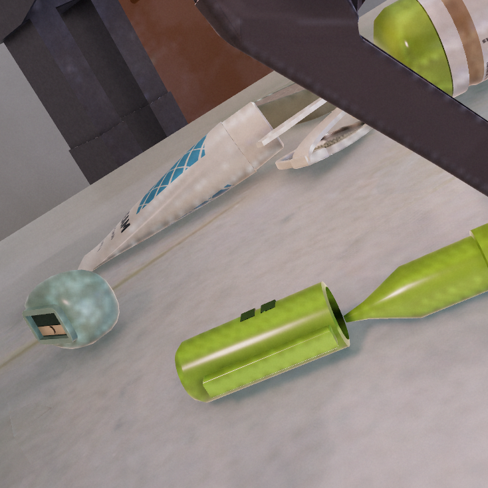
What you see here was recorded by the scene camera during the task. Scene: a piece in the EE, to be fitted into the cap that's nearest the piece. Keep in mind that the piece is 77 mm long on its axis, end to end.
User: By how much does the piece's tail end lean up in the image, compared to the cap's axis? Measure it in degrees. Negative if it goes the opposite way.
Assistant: 0
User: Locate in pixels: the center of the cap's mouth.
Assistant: [337, 313]
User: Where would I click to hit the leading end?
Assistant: [345, 319]
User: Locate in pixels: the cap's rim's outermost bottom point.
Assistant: [348, 339]
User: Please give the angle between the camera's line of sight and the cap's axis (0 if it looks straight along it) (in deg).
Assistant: 83
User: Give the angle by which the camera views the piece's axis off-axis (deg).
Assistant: 83
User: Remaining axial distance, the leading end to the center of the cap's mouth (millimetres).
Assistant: 0.9 mm
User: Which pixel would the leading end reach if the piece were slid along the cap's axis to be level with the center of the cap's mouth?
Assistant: [341, 320]
